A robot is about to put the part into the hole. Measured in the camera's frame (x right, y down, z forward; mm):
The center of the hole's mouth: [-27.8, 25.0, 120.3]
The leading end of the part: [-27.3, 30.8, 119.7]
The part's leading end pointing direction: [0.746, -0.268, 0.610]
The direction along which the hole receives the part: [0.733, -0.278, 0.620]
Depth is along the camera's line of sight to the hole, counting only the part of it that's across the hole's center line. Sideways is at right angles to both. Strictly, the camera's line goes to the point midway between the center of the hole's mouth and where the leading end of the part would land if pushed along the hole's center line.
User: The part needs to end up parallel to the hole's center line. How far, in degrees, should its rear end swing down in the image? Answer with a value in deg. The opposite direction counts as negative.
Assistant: 1

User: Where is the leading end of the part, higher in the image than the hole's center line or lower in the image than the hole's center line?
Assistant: Lower

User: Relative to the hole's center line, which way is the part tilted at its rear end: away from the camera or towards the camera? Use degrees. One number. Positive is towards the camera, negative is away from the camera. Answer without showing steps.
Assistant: -1
